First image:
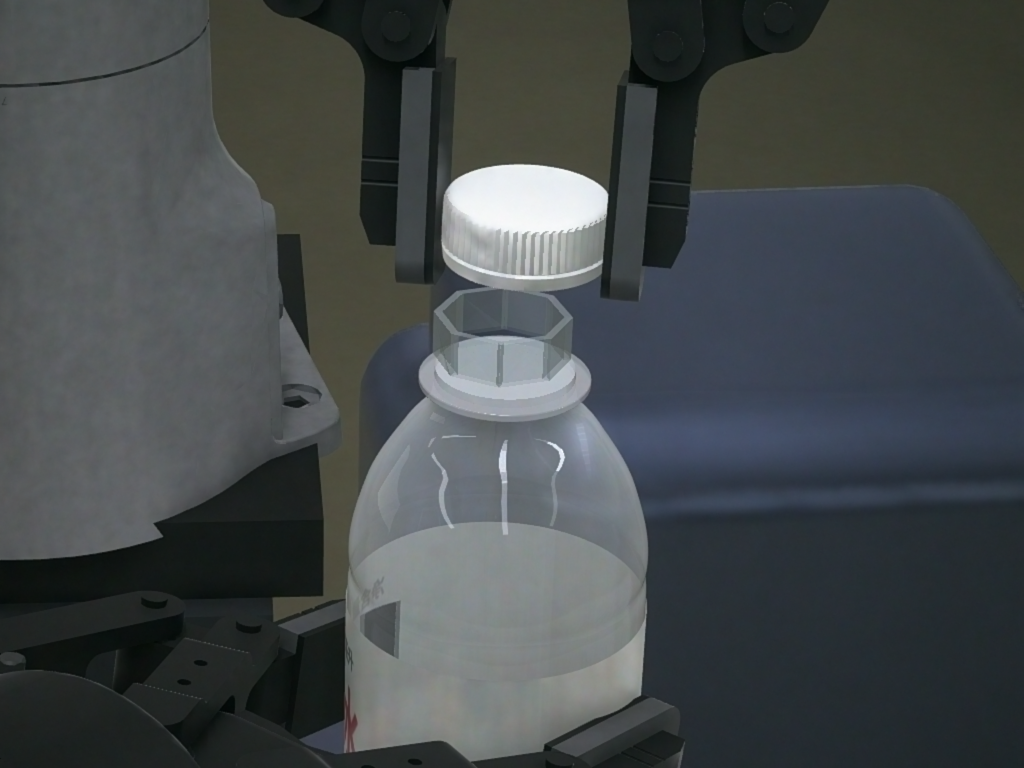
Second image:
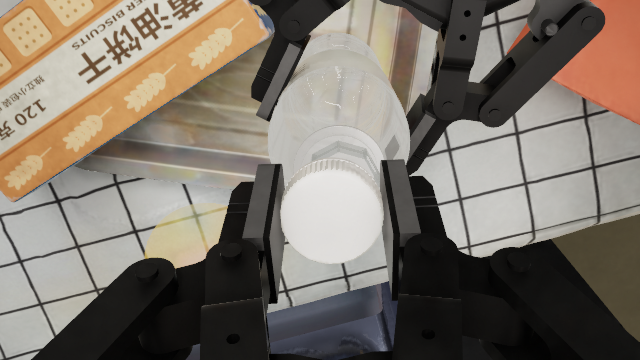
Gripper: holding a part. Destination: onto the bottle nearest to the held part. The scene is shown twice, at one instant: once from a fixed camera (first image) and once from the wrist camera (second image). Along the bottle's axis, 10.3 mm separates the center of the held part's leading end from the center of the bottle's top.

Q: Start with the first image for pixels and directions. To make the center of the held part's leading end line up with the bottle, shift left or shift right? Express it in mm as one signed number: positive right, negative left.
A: -3.6
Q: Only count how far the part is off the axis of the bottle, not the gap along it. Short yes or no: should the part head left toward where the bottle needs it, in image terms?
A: Yes
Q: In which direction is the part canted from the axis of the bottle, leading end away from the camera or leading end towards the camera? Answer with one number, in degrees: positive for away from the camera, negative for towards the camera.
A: -1
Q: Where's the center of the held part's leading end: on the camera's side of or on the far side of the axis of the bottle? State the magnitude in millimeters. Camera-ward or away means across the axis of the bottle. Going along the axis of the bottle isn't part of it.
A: far side, 2.0 mm
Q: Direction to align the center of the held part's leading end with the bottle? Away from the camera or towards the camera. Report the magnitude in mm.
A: towards, 2.0 mm
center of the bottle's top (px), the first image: x=502, y=314
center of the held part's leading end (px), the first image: x=525, y=257
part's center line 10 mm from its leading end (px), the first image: x=527, y=205
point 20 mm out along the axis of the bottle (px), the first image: x=506, y=210
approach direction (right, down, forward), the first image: [-0.04, 0.89, 0.46]
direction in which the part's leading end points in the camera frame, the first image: [-0.05, 0.89, 0.45]
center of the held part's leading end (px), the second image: x=332, y=203
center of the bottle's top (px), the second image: x=342, y=184
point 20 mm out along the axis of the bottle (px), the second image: x=343, y=207
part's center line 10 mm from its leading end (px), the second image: x=331, y=216
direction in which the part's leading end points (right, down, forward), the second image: [0.03, -0.34, 0.94]
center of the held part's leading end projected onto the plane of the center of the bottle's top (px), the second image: x=332, y=191
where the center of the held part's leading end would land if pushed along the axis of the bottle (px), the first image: x=523, y=310
